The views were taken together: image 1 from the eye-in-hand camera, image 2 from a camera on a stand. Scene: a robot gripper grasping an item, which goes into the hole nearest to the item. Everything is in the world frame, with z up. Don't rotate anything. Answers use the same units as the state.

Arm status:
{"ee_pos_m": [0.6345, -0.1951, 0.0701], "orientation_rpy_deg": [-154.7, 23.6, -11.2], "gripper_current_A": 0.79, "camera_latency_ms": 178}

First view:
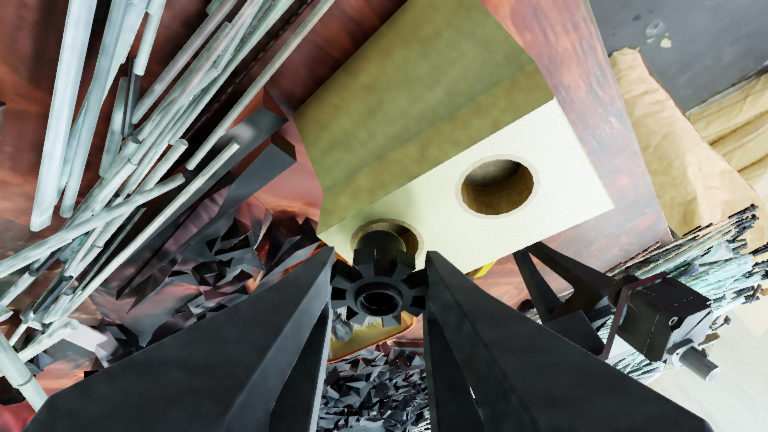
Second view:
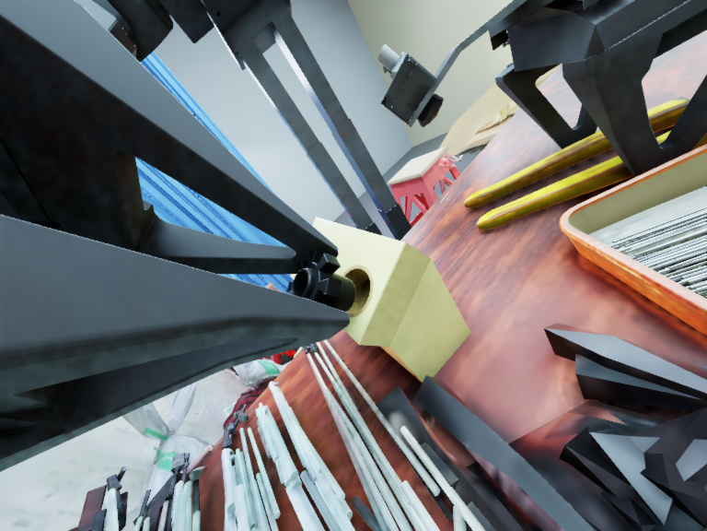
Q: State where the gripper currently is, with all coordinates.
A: [0.6345, -0.1951, 0.0701]

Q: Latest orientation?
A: [-154.7, 23.6, -11.2]
